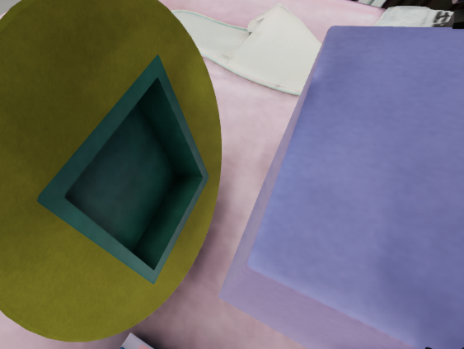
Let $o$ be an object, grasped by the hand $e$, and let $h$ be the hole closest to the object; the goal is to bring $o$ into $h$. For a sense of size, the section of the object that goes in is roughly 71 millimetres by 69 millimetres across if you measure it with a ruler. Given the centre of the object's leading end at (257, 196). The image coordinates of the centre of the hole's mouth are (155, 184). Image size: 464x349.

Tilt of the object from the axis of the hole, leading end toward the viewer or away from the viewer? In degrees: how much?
15° toward

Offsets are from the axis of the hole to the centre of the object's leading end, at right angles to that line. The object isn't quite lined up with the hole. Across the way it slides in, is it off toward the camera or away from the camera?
toward

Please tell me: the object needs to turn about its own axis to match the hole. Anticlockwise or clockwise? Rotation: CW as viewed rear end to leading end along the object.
Clockwise

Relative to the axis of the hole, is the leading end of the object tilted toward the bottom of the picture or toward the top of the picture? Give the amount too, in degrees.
9° up

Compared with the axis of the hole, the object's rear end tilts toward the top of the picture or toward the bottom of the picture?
Down

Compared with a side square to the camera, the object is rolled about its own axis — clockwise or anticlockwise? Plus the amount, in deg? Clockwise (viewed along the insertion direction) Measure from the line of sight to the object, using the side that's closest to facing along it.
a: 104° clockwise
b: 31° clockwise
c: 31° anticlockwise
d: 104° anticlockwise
b

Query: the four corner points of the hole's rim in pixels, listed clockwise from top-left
(158, 76), (203, 177), (154, 270), (62, 196)

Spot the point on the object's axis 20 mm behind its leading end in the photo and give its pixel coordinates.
(325, 216)

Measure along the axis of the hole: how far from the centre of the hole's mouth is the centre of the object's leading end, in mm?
49.6 mm

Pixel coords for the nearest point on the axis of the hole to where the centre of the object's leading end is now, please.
(259, 200)

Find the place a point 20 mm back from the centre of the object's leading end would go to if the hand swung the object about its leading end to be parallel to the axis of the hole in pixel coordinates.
(331, 207)
